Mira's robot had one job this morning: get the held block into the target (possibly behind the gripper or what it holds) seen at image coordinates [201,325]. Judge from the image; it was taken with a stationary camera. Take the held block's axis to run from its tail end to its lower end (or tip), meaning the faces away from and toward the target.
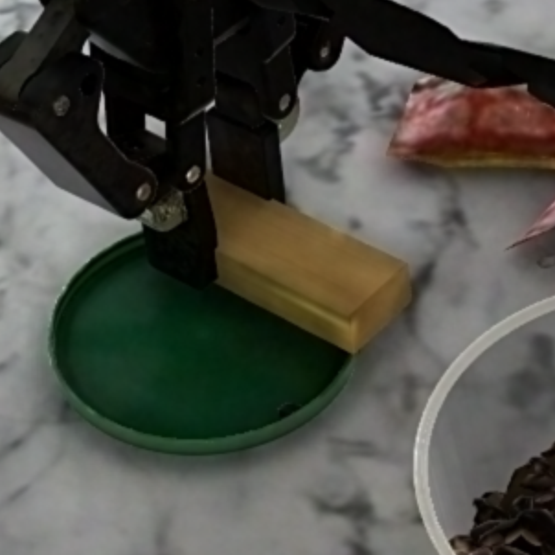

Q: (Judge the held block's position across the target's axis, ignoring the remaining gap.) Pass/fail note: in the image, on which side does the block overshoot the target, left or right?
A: Right
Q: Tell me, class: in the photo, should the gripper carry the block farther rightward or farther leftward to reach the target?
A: It should carry it farther leftward.
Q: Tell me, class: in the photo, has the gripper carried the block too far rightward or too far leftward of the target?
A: It has carried it too far rightward.
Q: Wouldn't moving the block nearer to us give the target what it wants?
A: Yes
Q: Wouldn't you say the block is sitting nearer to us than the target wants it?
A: No
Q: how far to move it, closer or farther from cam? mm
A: closer, 14.3 mm
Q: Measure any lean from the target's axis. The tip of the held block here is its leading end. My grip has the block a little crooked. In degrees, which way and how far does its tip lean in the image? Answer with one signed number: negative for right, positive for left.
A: -2°
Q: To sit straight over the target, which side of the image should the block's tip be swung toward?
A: Left
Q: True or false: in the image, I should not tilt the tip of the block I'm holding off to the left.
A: False
